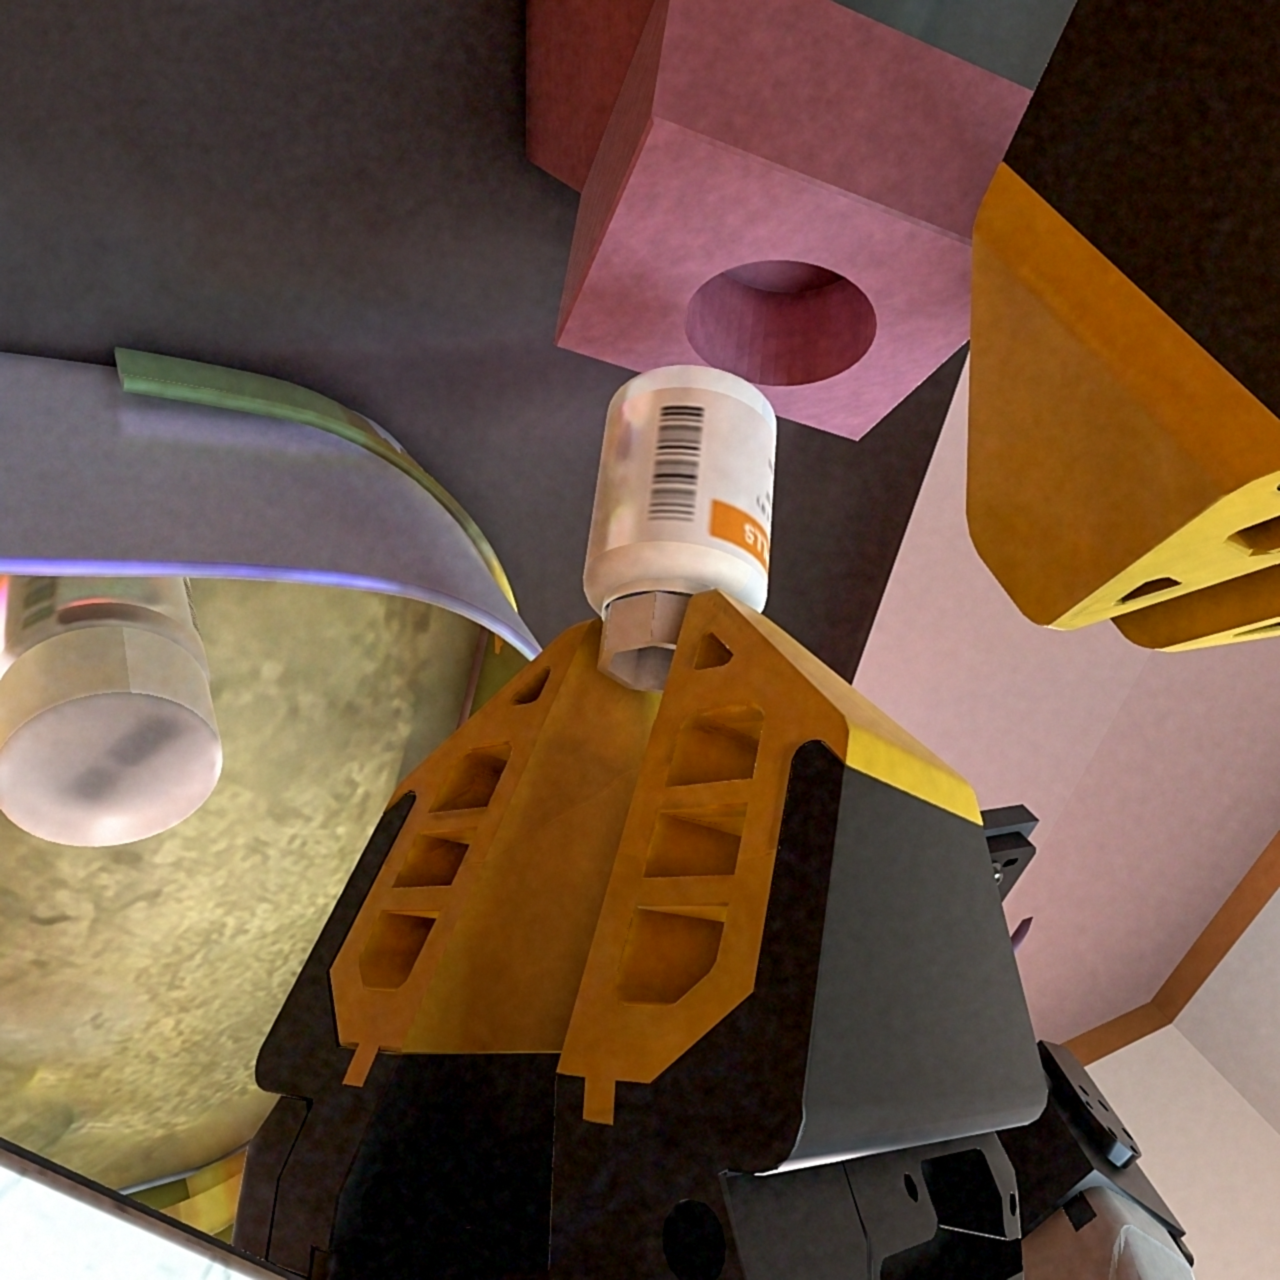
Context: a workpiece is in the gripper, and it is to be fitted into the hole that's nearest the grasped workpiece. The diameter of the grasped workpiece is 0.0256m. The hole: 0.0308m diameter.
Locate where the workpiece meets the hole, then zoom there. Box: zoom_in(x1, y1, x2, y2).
zoom_in(340, 0, 1110, 770)
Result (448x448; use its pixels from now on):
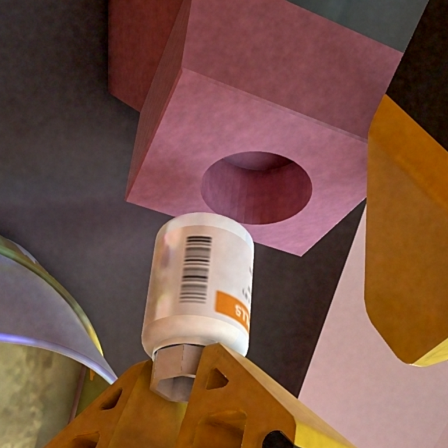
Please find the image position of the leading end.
(204, 242)
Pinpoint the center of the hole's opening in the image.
(255, 191)
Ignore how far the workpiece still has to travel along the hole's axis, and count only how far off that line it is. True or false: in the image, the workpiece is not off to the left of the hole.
False
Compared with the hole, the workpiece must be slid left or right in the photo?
Right
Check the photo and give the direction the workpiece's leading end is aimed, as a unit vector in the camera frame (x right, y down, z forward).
[0.11, -0.91, 0.41]
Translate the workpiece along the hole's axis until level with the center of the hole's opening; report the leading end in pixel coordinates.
(212, 180)
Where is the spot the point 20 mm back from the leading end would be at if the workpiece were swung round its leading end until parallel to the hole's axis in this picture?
(196, 310)
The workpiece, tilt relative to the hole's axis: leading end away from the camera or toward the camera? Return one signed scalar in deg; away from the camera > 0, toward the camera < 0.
4
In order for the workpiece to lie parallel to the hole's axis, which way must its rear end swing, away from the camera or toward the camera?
away
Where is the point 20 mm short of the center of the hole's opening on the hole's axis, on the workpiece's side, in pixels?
(249, 252)
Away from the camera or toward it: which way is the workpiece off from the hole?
toward
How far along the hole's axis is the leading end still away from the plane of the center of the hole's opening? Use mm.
20 mm
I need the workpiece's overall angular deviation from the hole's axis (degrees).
4°
